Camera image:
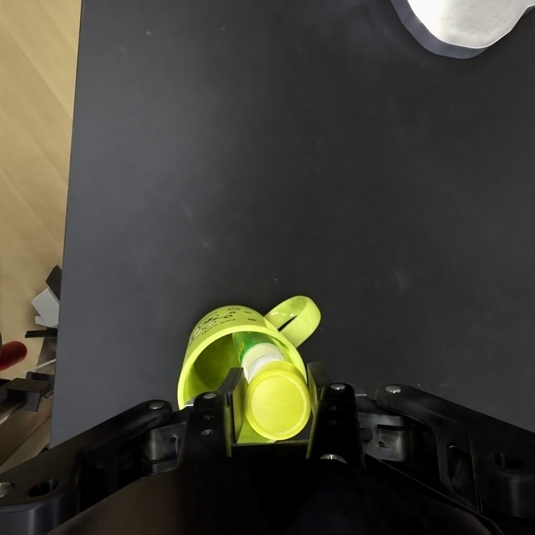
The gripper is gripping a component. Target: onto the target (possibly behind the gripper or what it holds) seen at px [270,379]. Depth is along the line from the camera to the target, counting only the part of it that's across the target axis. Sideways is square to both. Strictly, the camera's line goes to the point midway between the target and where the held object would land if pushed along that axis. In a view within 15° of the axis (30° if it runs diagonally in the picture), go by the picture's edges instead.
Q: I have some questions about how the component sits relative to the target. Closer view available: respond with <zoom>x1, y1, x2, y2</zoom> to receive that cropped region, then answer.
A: <zoom>210, 350, 340, 480</zoom>
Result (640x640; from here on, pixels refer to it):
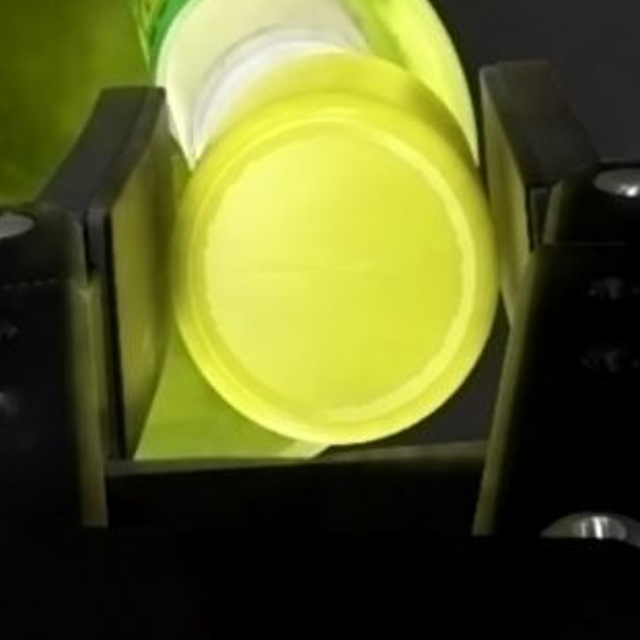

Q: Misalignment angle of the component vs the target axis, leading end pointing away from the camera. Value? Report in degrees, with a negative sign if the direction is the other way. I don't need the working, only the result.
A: 16

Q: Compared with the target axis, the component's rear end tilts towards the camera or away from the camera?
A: Towards

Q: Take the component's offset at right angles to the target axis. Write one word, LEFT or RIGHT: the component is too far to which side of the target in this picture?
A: RIGHT

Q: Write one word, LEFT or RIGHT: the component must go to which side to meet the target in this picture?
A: LEFT

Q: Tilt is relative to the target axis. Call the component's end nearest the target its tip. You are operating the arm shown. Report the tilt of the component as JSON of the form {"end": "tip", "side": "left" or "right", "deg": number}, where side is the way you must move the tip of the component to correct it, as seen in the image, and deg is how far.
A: {"end": "tip", "side": "left", "deg": 7}

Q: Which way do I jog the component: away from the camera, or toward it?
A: away

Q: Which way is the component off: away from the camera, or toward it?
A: toward
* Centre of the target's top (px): x=300, y=143
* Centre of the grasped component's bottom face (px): x=338, y=197
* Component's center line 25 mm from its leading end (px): x=333, y=256
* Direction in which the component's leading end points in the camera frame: [0.05, 0.16, 0.99]
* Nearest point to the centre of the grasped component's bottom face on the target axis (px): x=337, y=214
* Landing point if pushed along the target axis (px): x=302, y=129
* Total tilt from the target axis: 18°
